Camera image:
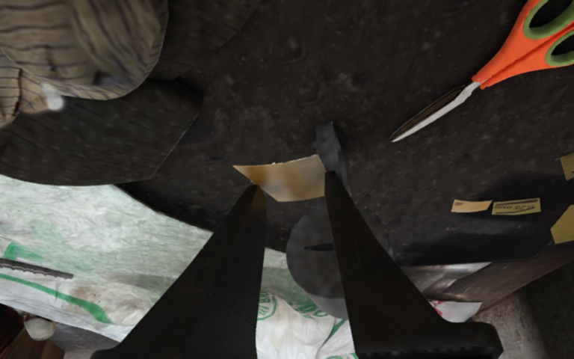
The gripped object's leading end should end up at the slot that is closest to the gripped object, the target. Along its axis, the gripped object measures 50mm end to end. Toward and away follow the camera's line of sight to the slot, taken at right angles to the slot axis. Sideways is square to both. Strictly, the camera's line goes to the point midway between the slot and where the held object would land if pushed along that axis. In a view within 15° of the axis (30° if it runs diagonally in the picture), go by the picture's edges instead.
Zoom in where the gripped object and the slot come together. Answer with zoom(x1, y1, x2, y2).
zoom(230, 40, 450, 260)
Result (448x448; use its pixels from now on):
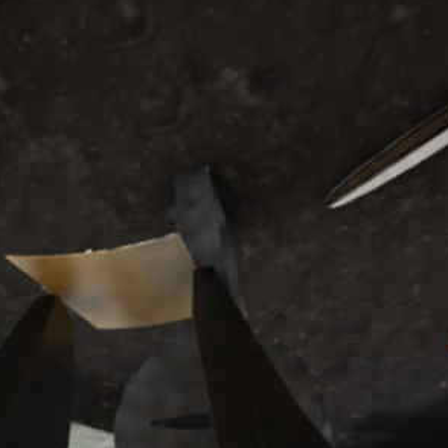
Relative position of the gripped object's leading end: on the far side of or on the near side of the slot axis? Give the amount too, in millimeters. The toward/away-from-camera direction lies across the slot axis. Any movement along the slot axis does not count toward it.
Far side, 16.9 mm
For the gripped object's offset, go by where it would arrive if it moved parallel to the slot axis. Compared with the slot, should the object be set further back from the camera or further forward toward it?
Further forward
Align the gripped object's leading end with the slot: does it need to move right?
Yes
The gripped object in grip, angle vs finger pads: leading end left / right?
Right
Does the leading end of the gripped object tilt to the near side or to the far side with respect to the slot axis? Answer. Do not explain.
Far side
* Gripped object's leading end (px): (157, 321)
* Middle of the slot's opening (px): (214, 419)
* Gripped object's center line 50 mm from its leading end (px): (74, 246)
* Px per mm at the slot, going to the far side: 3.9
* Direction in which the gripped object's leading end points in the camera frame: [0.32, 0.29, 0.90]
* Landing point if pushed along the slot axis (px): (181, 366)
